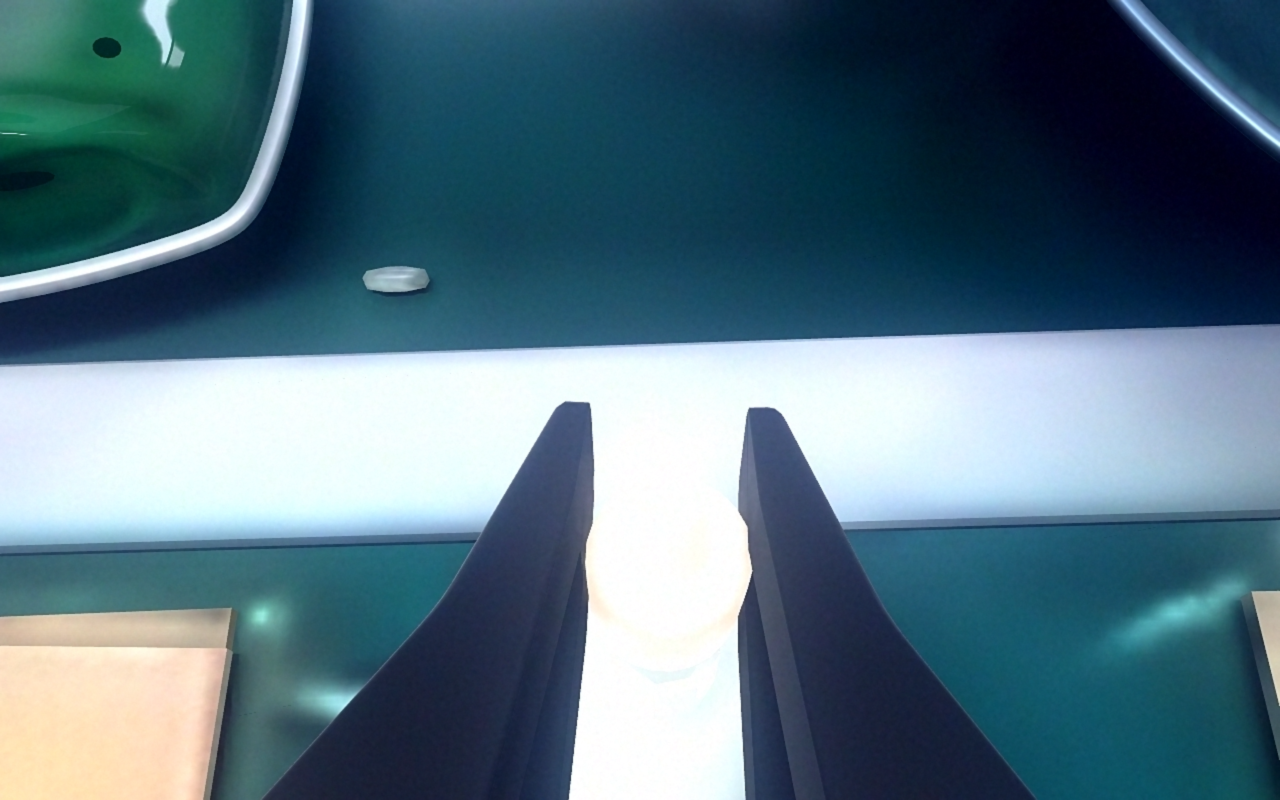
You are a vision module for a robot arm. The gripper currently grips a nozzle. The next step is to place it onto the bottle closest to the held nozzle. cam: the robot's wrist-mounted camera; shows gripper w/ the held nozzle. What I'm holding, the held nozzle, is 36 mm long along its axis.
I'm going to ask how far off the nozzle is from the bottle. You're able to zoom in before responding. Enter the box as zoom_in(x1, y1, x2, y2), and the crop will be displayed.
zoom_in(440, 360, 860, 780)
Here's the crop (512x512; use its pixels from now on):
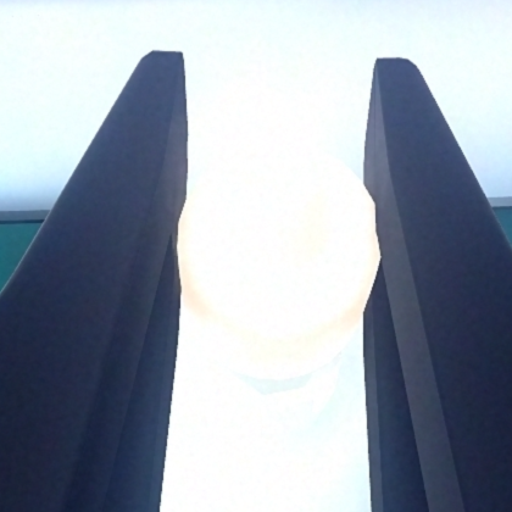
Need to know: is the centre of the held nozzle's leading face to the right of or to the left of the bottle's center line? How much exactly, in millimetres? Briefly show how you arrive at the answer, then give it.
Lower end at (273, 285), bottle at (273, 342)
Gap along the axis ≈ 7.1 mm
Pushed straight on, it lands at (273, 305)
Its miss has a component of 0.8 px to the right
Scale that way ≈ 10.31 px/mm
Offset = 0.8 / 10.31 = 0.1 mm
=> right, 0.1 mm
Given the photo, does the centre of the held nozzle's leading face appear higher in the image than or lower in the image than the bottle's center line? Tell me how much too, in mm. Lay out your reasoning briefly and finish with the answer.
Lower end at (273, 285), bottle at (273, 342)
Gap along the axis ≈ 7.1 mm
Pushed straight on, it lands at (273, 305)
Its miss has a component of 37.3 px toward the top of the picture
Scale that way ≈ 10.27 px/mm
Offset = 37.3 / 10.27 = 3.6 mm
=> higher, 3.6 mm
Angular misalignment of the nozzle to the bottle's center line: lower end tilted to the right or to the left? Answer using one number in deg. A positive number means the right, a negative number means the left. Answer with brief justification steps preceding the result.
Lower end at (273, 285)
30 mm back along its center line: (273, 191)
If it were straight, that would be at (272, 173)
The difference has a component of 0.9 px to the right
At about 14.13 px/mm, that's 0.9 / 14.13 = 0.1 mm
Its tail end leans asin(0.1 / 30) = 0° that way
=> 0
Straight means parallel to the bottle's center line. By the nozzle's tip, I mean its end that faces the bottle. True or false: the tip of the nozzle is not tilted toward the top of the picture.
False
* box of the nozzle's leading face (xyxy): [181, 196, 365, 379]
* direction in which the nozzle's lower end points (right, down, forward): [0.02, 0.40, 0.92]
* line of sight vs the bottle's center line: 13°
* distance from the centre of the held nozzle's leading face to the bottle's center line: 3.6 mm
